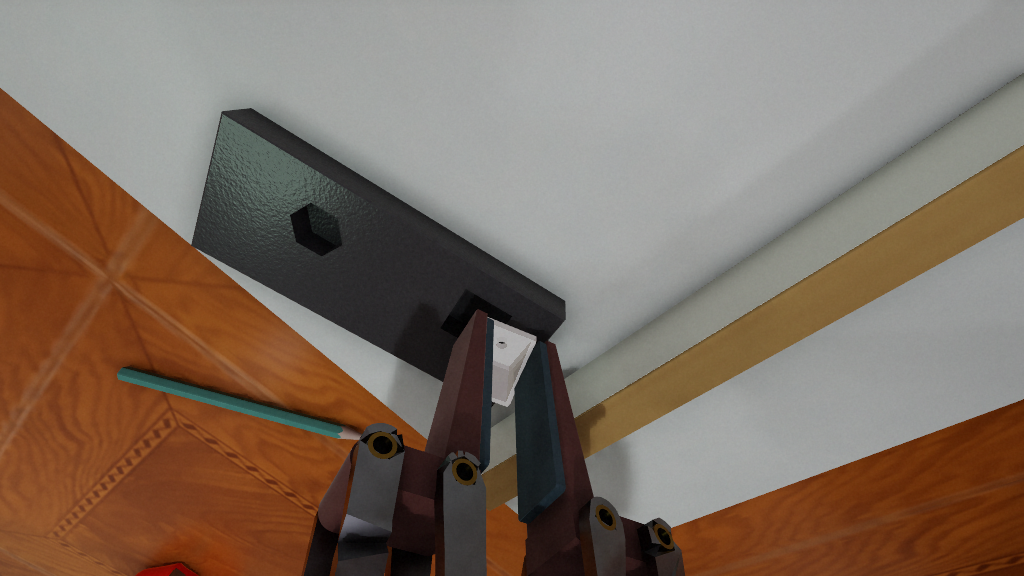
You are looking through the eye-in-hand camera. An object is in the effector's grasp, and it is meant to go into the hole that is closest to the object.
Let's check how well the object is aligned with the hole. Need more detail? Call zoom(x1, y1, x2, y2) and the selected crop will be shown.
zoom(430, 230, 620, 420)
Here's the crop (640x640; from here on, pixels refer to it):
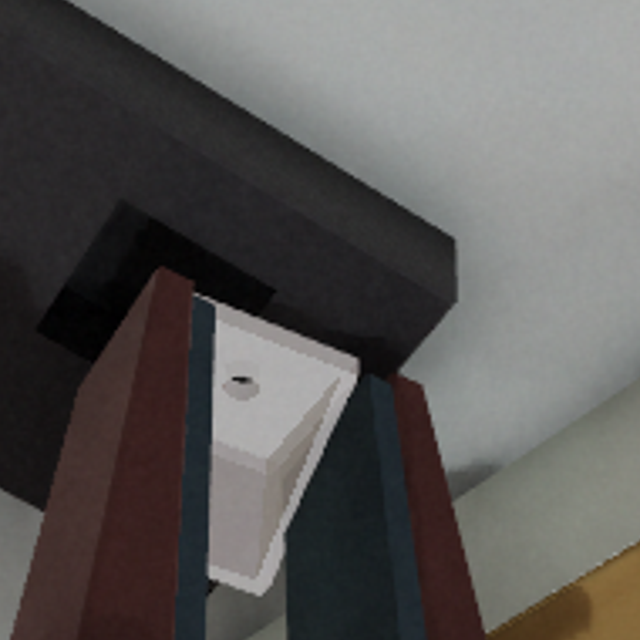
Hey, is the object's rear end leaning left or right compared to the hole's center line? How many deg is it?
Right, 6°
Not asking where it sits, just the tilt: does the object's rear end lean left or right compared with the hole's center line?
Right
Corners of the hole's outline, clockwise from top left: [120, 198], [276, 290], [183, 414], [34, 330]
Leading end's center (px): [235, 380]
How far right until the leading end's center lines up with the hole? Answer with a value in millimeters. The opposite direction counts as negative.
-11.9
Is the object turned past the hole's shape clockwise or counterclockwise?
counterclockwise
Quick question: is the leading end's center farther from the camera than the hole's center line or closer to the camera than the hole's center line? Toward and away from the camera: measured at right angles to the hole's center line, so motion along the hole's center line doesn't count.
Farther
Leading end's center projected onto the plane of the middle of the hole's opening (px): [243, 347]
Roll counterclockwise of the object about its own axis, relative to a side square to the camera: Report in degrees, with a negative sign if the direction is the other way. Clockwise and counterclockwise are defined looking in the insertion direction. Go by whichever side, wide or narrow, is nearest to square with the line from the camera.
-22
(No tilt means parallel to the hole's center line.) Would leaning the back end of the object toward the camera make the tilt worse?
No
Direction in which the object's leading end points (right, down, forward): [0.07, -0.66, 0.75]
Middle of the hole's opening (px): [153, 311]
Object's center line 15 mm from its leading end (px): [223, 484]
